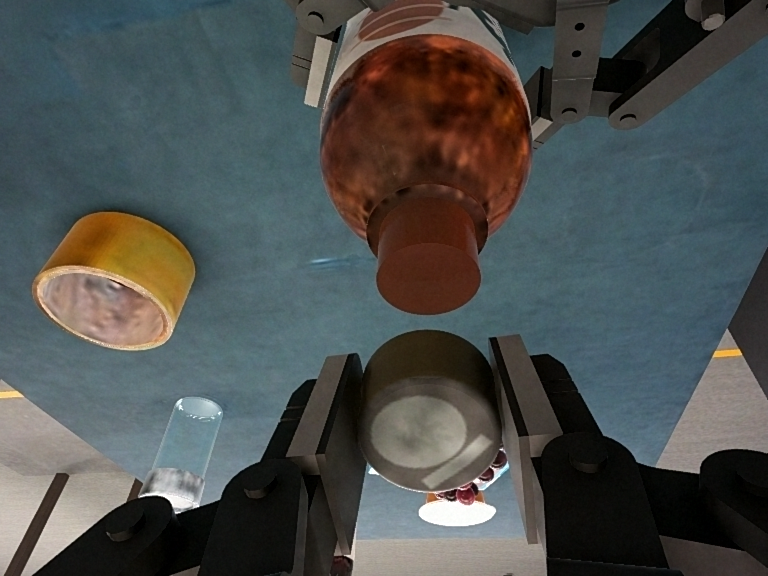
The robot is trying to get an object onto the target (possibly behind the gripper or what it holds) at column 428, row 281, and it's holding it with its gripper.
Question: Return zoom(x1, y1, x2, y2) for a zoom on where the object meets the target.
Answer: zoom(180, 170, 560, 550)
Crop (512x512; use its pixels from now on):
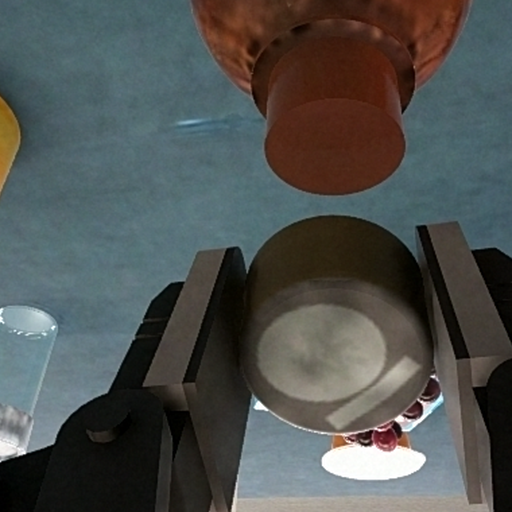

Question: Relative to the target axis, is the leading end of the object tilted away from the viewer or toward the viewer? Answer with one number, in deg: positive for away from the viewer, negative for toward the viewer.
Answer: 25

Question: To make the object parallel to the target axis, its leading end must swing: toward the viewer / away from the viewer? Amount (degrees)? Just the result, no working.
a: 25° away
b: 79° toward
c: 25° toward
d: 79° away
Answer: c

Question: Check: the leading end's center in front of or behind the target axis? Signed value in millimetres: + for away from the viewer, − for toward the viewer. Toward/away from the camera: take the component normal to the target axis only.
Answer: 14

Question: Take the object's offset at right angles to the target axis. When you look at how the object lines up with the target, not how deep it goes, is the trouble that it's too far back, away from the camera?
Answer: Yes

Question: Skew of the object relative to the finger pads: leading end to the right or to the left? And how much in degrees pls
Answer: 0°
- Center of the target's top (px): (334, 150)
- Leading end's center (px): (333, 293)
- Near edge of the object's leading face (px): (331, 213)
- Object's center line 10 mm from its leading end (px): (334, 329)
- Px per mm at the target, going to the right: 5.6
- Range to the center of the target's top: 11.7 cm
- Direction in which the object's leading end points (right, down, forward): [0.07, -0.37, 0.93]
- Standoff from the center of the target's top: 21 mm
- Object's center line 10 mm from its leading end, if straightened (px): (335, 347)
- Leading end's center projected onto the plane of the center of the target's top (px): (331, 201)
